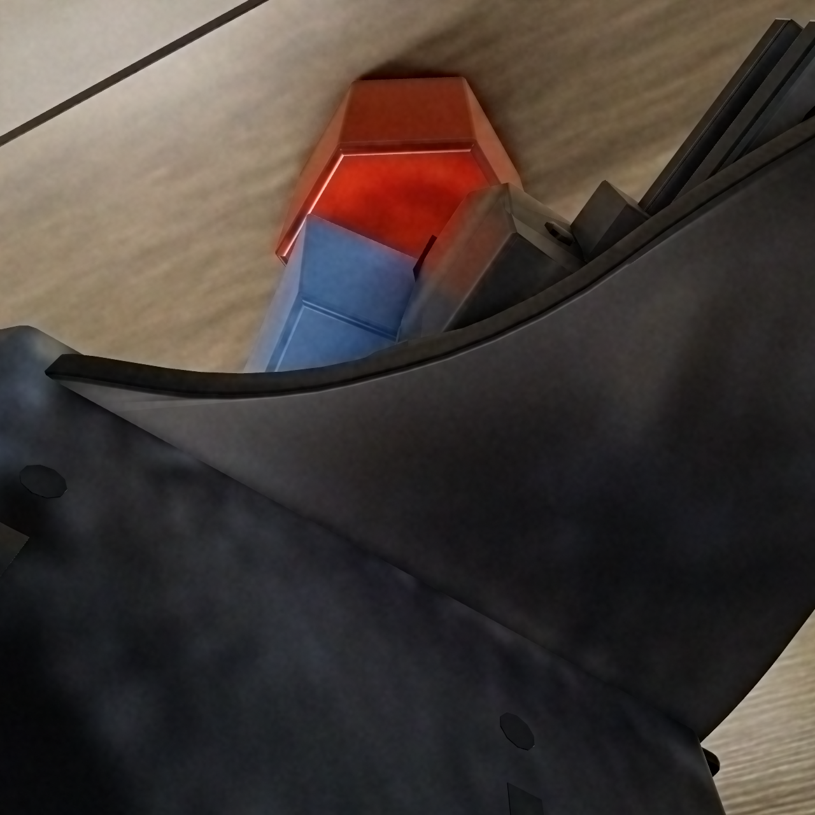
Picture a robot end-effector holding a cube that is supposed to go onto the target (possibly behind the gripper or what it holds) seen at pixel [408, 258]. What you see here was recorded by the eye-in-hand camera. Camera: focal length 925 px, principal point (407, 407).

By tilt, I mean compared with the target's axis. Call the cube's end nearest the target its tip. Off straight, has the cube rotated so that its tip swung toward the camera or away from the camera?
Away from the camera

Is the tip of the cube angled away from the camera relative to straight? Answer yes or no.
yes

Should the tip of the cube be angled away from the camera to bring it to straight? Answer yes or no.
no

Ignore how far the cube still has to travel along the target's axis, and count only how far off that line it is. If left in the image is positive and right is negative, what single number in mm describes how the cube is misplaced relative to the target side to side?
+4.7 mm

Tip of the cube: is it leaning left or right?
Left.
